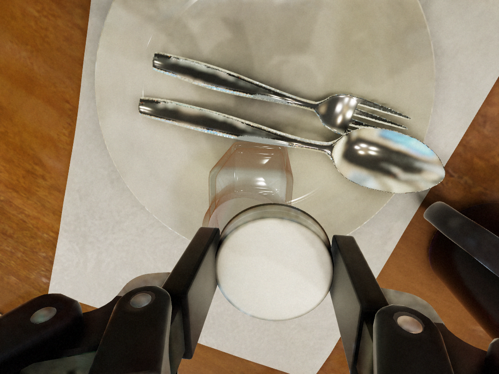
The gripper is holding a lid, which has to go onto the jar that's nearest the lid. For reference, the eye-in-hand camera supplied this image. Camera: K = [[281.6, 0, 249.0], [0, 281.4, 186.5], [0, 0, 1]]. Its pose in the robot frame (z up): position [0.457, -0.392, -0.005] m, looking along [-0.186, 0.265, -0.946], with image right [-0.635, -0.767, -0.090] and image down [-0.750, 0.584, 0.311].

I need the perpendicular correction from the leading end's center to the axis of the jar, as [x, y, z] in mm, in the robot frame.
[9.8, 8.0, 0.0]
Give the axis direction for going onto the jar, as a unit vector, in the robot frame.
[0.00, 0.00, -1.00]
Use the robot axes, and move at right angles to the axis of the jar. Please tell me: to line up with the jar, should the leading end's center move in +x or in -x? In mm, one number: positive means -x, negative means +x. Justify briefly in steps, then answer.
Move right ≈ -12.6 mm, along [-0.71, -0.70, 0.00]
Move away from the camera ≈ -1.3 mm, along [-0.70, 0.71, 0.00]
x: -12.6 × -0.71 + -1.3 × -0.7 = 9.9 mm
Answer: -9.9
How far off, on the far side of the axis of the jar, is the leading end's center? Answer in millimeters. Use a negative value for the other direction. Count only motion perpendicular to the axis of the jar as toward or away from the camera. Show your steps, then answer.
Leading end at (273, 255), jar at (244, 233)
Gap along the axis ≈ 12.9 mm
Pushed straight on, it lands at (273, 239)
Its miss has a component of 2.6 px away from the camera
Scale that way ≈ 2.09 px/mm
Offset = 2.6 / 2.09 = 1.2 mm
Answer: 1.2
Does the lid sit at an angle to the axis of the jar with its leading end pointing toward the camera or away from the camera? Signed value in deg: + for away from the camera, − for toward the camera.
1
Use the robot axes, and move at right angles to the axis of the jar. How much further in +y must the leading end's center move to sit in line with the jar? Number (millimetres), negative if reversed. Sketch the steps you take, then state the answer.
Move right ≈ -12.6 mm, along [-0.71, -0.70, 0.00]
Move away from the camera ≈ -1.3 mm, along [-0.70, 0.71, 0.00]
y: -12.6 × -0.7 + -1.3 × 0.71 = 7.9 mm
Answer: 7.9
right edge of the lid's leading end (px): (330, 263)
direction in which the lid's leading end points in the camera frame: [0.09, -0.29, 0.95]
